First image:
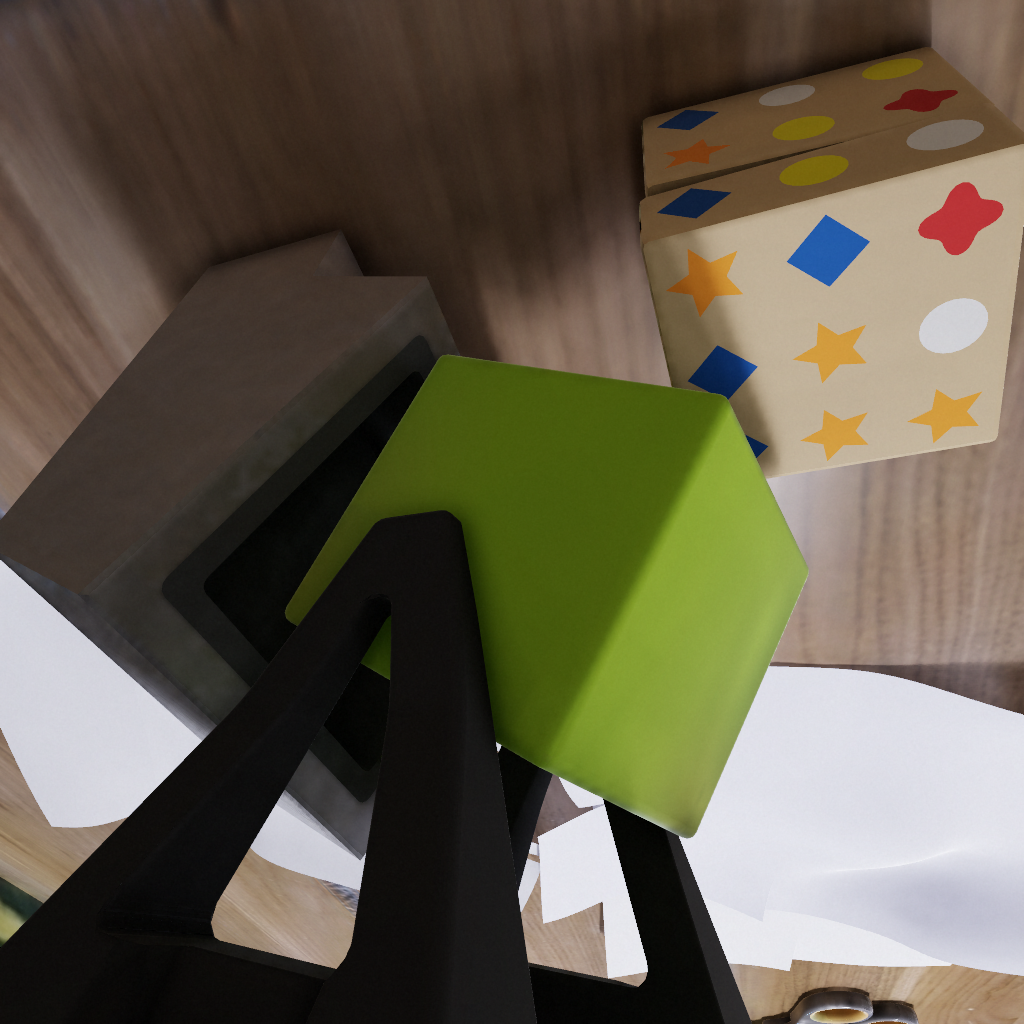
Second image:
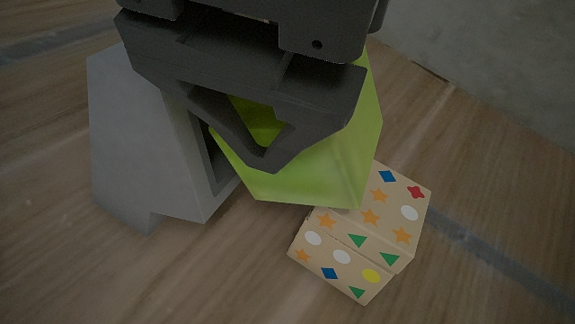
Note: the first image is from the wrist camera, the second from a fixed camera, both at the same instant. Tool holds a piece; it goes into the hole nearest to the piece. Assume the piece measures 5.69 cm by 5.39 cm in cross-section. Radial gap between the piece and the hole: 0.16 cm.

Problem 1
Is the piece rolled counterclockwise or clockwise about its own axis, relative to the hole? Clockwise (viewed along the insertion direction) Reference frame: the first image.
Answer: counterclockwise
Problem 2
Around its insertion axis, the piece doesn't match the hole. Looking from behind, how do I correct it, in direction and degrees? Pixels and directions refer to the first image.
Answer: Clockwise by 18°
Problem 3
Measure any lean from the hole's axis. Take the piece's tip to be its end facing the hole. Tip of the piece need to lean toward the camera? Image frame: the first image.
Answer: Yes
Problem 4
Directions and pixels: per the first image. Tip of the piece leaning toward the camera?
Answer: No
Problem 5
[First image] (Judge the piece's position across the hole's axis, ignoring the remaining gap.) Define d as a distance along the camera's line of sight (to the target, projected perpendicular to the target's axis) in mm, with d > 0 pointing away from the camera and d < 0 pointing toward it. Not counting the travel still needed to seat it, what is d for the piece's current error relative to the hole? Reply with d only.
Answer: 5.4
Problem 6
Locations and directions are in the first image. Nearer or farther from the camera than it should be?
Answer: farther
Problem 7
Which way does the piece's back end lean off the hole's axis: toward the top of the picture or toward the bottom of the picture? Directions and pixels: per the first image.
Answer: down
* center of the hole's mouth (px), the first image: (391, 577)
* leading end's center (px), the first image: (452, 547)
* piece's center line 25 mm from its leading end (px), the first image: (548, 584)
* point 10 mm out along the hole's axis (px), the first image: (428, 589)
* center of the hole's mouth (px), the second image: (236, 105)
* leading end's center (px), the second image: (254, 124)
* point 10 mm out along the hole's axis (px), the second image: (253, 106)
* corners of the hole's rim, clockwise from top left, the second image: (185, 75), (254, 30), (271, 126), (217, 185)
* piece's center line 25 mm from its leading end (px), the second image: (298, 125)
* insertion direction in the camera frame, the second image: [-0.90, -0.13, 0.42]
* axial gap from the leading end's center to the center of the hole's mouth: 8.1 mm
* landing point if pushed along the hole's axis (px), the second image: (240, 123)
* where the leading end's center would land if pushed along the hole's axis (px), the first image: (422, 539)
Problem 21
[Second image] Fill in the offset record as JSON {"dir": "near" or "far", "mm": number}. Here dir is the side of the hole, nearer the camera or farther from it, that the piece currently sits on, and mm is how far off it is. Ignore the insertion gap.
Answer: {"dir": "far", "mm": 5.3}
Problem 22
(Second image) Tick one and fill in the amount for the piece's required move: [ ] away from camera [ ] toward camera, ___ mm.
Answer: Toward camera, 5.3 mm
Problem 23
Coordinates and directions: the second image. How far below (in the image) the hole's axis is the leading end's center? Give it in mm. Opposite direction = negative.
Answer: +9.1
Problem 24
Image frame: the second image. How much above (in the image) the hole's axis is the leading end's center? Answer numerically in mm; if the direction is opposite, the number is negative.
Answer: -9.1
